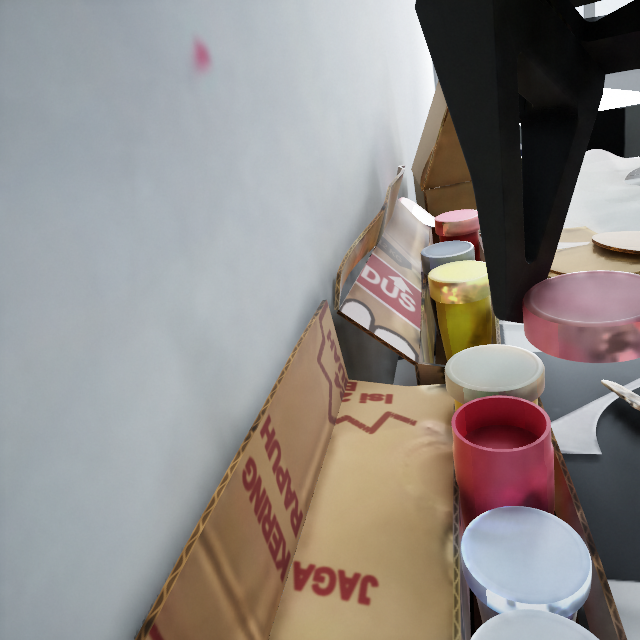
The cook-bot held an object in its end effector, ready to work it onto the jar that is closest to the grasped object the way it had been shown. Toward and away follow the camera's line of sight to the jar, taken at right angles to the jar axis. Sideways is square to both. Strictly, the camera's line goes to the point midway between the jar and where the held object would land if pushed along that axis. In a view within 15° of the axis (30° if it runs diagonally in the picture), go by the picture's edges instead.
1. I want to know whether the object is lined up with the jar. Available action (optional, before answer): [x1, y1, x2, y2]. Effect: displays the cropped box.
[370, 230, 640, 500]
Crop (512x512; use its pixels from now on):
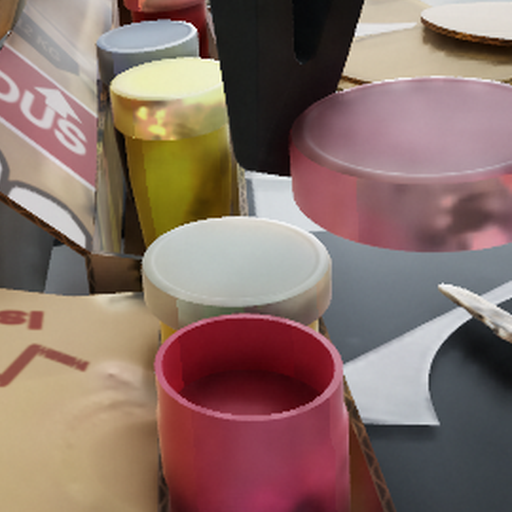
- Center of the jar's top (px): [245, 363]
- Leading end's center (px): [423, 188]
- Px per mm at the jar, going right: 7.5
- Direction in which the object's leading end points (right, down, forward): [0.22, 0.88, 0.41]
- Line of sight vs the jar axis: 54 degrees
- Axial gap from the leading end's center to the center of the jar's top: 25.1 mm
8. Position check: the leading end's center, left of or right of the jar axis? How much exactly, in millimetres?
Right, 22.2 mm
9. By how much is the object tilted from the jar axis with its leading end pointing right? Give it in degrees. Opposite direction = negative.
1
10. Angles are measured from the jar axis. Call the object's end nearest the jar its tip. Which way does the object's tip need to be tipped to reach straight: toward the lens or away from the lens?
Toward the lens, by 2°.
